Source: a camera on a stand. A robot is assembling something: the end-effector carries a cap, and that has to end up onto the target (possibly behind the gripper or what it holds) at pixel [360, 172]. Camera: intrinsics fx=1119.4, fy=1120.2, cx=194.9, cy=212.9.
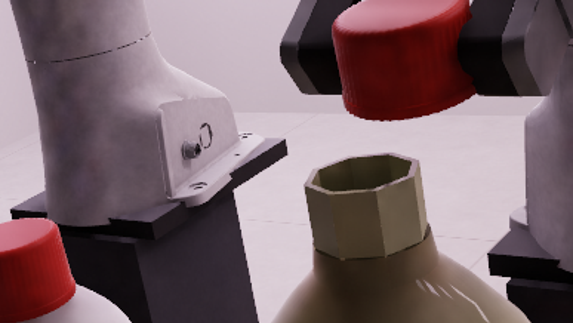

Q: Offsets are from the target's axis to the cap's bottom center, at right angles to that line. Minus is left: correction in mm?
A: -13.7 mm
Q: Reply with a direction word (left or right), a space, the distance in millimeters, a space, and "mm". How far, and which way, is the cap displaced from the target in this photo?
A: right 13.7 mm
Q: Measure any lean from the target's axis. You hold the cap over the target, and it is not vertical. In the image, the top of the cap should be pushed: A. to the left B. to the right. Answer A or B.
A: B
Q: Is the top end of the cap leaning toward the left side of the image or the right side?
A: Left side
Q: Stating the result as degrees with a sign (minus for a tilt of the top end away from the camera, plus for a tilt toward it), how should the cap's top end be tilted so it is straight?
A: -6°
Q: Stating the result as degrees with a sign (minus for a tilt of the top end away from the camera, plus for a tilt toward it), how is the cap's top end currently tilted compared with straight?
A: +6°
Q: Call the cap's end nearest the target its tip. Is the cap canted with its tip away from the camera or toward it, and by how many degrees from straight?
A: Tip away from the camera, 6°
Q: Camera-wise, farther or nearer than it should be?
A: Farther
